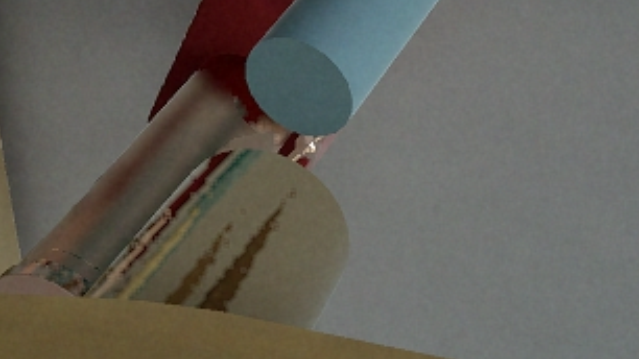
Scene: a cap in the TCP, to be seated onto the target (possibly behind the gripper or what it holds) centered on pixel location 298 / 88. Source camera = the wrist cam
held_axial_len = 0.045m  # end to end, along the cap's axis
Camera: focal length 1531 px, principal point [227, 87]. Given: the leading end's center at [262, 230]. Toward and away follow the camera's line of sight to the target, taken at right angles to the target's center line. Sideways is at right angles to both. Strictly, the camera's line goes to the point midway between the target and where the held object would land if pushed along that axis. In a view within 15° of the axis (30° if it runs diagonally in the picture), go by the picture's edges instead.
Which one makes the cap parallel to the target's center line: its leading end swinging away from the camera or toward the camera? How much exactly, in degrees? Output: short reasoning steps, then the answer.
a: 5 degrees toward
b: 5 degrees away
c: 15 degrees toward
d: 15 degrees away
If it were straight, the cap would be seen about 51° from end-on
It's seen about 36° from end-on
Its tail end leans 51 - 36 = 15° toward the camera, so its leading end points away from the camera
So: c
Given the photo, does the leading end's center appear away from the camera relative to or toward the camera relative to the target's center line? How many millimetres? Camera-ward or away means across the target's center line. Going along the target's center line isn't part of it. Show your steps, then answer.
Leading end at [262, 230], target at [298, 88]
Gap along the axis ≈ 16.4 mm
Pushed straight on, it lands at [363, 95]
Its miss has a component of 33.6 px toward the camera
Scale that way ≈ 9.22 px/mm
Offset = 33.6 / 9.22 = 3.6 mm
So: toward, 3.6 mm
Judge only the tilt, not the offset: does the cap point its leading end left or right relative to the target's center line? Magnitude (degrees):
left, 1 degree
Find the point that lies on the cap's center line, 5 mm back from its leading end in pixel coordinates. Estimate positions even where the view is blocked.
[236, 267]
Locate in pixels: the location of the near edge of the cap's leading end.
[310, 170]
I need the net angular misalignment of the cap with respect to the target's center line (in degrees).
14 degrees
